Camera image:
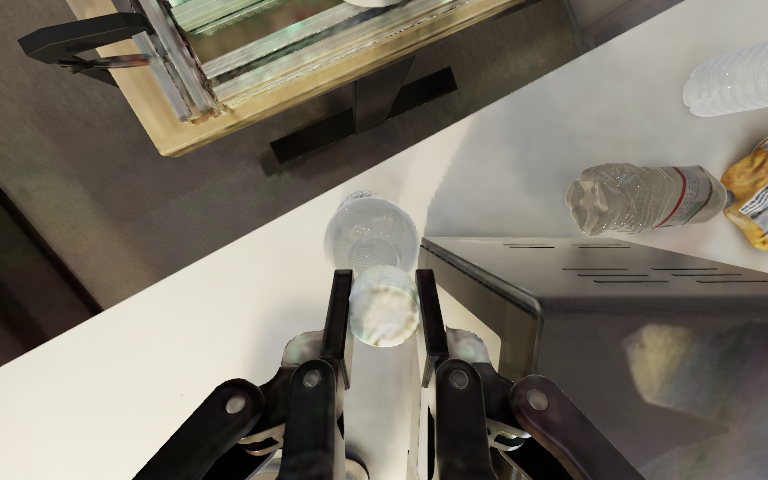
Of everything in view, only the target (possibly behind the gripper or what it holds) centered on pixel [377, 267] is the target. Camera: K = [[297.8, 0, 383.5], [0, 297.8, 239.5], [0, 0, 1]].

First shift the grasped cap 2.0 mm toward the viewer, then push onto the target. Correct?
No. Tilt the grasped cap's back end 6 deg to the right and 5 deg toward the viewer, pivoting on its leading end. Then make that move, and push it straight on.
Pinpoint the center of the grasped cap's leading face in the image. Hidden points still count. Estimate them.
(383, 297)
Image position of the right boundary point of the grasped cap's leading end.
(417, 289)
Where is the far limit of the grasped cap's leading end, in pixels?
(391, 326)
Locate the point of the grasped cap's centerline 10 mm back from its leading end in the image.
(384, 310)
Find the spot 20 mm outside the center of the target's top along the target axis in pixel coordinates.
(380, 280)
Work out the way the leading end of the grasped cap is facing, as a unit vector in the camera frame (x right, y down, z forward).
[-0.01, -0.30, 0.95]
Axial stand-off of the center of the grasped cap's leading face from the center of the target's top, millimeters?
33.9 mm
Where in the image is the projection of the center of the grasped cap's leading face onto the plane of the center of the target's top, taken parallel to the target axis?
(377, 271)
